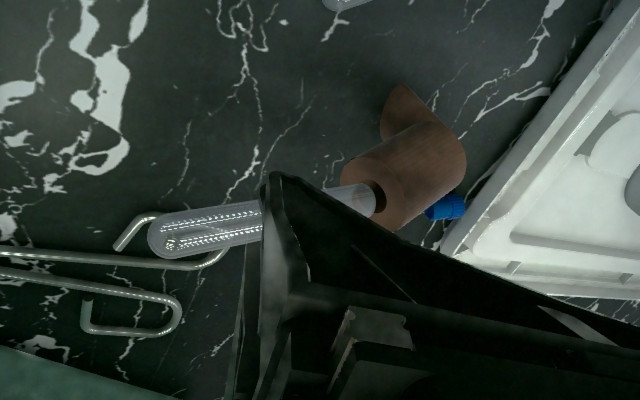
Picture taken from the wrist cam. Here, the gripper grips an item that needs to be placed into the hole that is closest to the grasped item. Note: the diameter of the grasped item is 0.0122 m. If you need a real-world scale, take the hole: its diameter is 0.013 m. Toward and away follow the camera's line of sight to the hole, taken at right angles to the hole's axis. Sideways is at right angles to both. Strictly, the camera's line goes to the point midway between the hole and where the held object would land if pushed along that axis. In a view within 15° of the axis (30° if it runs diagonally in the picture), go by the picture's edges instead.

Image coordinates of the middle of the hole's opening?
[371, 196]

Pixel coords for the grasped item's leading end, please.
[362, 200]

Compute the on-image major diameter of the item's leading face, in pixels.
35 px

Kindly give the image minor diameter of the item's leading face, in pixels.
25 px

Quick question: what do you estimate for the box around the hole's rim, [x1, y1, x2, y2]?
[357, 179, 386, 213]

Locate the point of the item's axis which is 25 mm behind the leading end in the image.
[307, 211]

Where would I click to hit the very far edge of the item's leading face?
[352, 207]

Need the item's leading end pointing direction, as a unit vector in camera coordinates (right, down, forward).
[0.75, -0.13, 0.65]

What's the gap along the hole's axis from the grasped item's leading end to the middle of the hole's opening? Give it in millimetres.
4.4 mm

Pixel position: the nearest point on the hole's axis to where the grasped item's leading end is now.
[363, 201]

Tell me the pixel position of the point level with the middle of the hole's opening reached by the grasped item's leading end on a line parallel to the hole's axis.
[370, 195]

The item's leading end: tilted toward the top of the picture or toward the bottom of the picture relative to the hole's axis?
down

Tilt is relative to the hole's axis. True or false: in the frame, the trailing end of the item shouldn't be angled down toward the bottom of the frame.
False

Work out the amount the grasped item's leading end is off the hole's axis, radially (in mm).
0.5 mm
